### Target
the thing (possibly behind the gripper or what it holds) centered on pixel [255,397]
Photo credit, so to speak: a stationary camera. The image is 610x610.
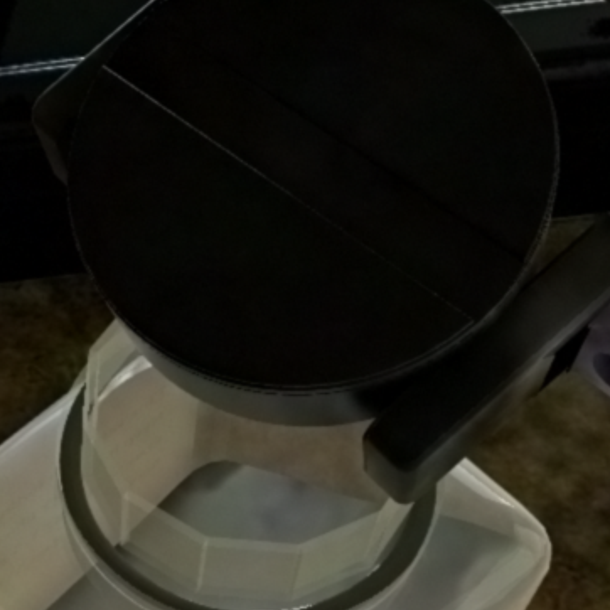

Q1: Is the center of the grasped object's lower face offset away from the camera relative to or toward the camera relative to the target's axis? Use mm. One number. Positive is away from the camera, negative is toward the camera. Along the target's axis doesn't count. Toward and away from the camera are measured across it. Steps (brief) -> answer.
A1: Lower end at [311, 216], target at [255, 397]
Gap along the axis ≈ 28.0 mm
Pushed straight on, it lands at [286, 343]
Its miss has a component of 59.3 px away from the camera
Scale that way ≈ 5.83 px/mm
Offset = 59.3 / 5.83 = 10.2 mm
=> +10.2
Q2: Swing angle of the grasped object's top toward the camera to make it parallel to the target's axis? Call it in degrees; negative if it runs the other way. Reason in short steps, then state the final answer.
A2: If it were straight, the grasped object would be seen about 41° from end-on
It's seen about 22° from end-on
Its top leans 41 - 22 = 19° toward the camera, so its lower end points away from the camera
=> -19
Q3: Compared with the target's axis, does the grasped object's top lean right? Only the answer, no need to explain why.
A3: No
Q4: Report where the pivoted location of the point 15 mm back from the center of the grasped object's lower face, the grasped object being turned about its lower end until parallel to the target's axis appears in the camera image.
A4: [327, 134]
